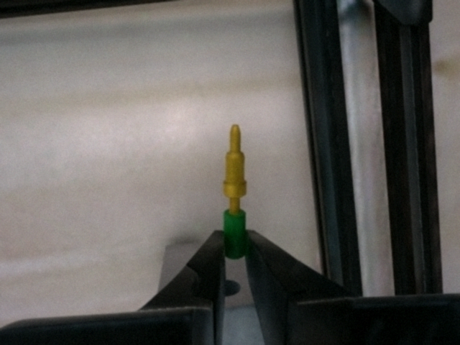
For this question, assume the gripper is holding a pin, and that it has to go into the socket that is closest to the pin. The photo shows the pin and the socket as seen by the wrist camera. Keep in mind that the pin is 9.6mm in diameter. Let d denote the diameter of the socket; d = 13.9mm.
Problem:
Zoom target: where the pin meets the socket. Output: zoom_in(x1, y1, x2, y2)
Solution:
zoom_in(140, 165, 320, 345)
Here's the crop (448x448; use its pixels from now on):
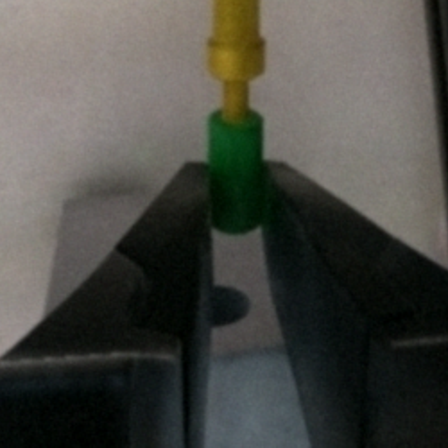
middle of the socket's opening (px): (213, 305)
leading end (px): (234, 220)
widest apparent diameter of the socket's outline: 76 px
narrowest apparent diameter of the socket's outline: 42 px
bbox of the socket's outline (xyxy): [175, 285, 251, 327]
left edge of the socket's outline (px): (175, 305)
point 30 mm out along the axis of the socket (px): (210, 146)
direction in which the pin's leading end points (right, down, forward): [0.00, 0.96, 0.29]
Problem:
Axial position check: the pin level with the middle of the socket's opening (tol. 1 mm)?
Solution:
no
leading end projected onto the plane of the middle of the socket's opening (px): (235, 315)
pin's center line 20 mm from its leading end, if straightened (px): (233, 108)
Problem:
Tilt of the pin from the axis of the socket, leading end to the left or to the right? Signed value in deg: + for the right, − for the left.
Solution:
-0.8
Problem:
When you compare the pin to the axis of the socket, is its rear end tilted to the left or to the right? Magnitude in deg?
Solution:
0.8 deg right
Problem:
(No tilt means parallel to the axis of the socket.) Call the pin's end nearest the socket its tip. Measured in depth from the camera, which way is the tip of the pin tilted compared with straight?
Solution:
Away from the camera
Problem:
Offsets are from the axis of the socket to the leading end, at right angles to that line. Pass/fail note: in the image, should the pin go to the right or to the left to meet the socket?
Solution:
To the left
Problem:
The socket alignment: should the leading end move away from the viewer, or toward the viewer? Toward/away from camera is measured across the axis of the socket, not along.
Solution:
away
